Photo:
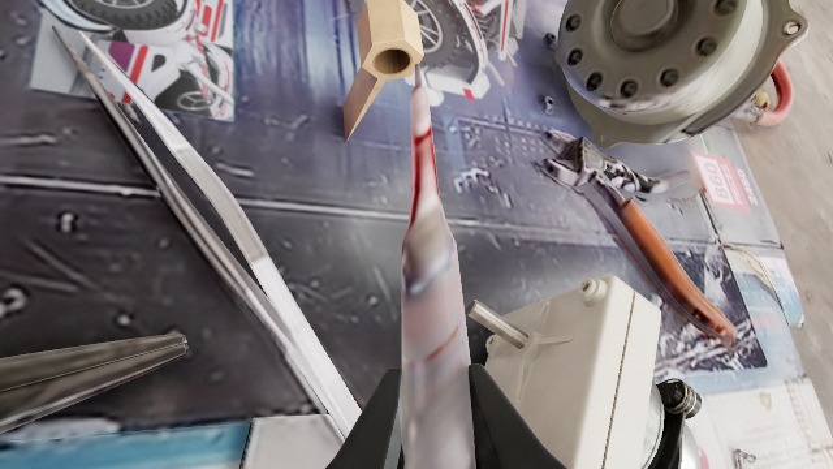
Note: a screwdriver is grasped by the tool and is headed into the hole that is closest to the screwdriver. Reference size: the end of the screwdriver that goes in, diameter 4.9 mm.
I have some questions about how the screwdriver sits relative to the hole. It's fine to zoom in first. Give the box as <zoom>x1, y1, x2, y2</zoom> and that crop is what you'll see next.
<zoom>350, 40, 490, 180</zoom>
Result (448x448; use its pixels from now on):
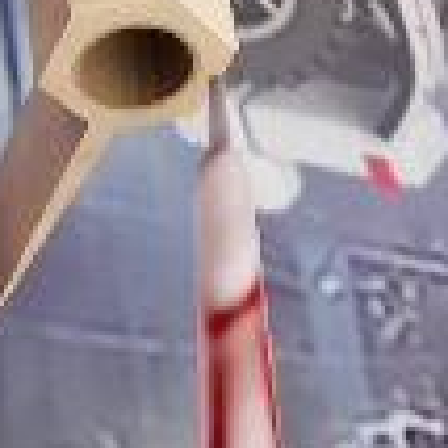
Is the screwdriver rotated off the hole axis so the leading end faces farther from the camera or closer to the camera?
farther
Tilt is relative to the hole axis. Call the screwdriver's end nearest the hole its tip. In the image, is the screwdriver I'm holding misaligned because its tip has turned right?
Yes
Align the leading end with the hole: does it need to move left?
yes
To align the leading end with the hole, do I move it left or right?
left
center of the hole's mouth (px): [136, 68]
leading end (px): [216, 78]
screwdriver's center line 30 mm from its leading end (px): [233, 351]
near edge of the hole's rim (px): [129, 27]
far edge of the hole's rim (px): [143, 105]
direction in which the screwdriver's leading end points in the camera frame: [-0.05, -0.90, 0.43]
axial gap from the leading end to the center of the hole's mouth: 2.2 mm
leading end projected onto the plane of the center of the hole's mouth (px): [213, 59]
